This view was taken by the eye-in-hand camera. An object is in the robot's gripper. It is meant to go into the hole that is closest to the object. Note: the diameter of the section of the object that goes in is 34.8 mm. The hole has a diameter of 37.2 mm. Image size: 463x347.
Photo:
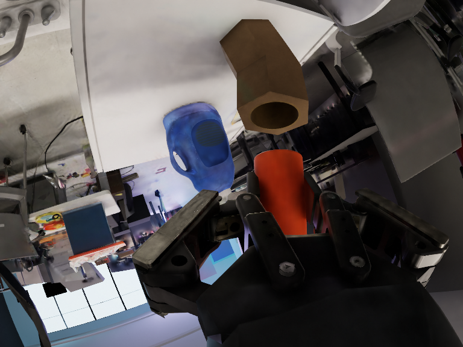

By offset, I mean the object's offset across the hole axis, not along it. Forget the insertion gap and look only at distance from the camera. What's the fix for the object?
Move it toward the camera.

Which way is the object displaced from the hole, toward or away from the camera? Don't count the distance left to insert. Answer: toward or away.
away

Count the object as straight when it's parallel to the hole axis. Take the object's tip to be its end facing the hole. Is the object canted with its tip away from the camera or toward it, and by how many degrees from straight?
Tip toward the camera, 4°

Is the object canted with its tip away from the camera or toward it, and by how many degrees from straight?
Tip toward the camera, 4°

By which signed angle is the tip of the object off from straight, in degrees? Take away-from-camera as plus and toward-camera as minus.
-4°
